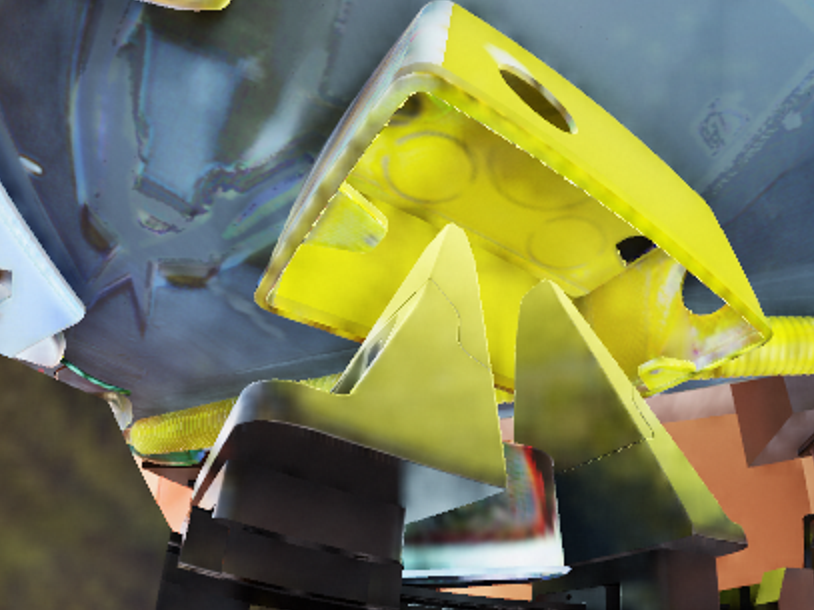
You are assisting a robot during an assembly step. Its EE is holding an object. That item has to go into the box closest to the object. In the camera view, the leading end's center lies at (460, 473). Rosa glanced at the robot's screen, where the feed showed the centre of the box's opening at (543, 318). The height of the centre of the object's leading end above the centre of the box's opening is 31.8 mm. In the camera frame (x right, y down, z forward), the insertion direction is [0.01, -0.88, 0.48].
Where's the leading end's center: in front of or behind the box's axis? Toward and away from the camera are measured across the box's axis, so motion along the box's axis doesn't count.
behind
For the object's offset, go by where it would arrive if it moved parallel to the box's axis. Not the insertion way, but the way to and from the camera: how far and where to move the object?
8.0 mm closer to the camera
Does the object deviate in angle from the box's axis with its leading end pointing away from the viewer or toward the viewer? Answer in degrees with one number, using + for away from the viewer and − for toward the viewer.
1
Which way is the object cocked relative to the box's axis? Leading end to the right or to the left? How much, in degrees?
left, 3 deg
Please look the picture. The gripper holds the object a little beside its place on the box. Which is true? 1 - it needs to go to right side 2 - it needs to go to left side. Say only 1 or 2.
1
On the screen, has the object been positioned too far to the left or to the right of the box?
It has been positioned too far to the left.
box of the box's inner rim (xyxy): [264, 80, 766, 416]
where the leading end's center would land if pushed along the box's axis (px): (461, 340)
